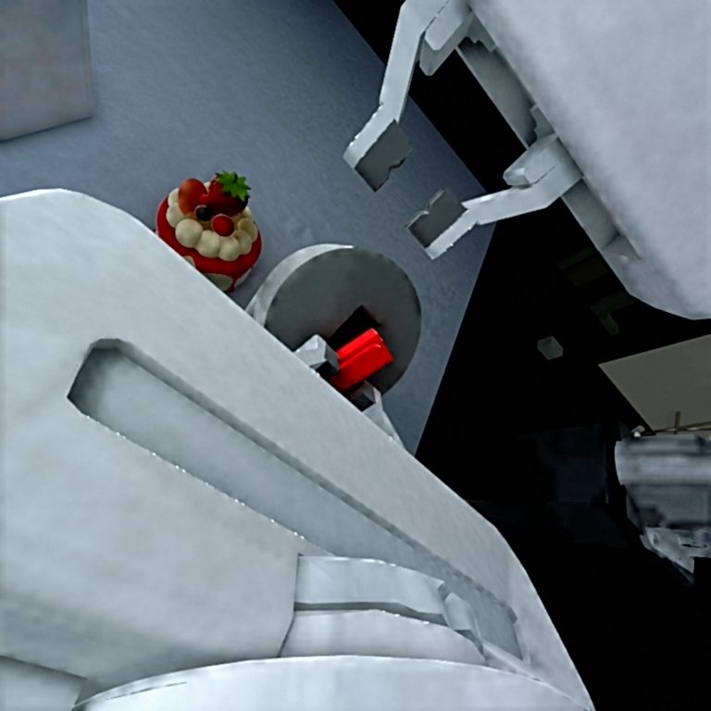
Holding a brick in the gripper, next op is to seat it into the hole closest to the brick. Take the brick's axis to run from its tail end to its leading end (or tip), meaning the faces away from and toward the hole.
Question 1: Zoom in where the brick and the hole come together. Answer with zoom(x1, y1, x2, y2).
zoom(230, 280, 380, 430)
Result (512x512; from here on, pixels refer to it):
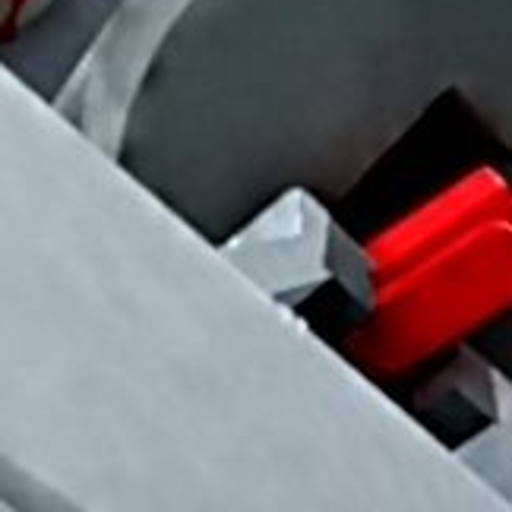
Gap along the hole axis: 6 mm
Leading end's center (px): (424, 266)
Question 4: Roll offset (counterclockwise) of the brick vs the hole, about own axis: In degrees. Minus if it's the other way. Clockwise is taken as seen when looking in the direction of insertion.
-11
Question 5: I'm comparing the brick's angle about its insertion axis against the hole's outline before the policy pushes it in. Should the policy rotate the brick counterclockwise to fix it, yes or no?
Yes.
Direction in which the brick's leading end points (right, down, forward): [-0.23, -0.34, 0.91]
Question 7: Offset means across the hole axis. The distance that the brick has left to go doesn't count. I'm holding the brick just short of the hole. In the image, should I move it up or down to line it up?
up
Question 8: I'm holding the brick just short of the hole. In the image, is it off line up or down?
down
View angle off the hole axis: 29°
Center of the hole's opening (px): (413, 196)
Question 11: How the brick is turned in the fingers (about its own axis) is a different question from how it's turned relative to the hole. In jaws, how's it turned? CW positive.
+12°
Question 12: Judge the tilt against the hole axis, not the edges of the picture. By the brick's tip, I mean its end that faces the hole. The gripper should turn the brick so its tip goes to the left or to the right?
So the tip goes to the left.
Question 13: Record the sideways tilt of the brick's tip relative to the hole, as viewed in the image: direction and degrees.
Right, 10°
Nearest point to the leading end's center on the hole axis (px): (428, 208)
